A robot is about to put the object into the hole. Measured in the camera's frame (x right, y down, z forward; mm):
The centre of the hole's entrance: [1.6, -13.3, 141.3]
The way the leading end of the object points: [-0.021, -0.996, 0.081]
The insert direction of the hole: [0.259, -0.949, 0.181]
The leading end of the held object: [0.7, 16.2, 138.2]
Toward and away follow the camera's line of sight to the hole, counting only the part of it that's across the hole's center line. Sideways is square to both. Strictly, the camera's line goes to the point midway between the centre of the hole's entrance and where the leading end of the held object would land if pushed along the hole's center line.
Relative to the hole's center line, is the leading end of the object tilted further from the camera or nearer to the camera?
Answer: Nearer
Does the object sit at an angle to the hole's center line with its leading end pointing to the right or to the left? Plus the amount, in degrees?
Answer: 16° left
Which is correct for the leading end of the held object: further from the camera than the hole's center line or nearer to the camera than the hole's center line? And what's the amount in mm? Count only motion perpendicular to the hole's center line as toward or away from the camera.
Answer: 2.2 mm further
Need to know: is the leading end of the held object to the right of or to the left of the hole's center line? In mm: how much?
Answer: 6.8 mm right
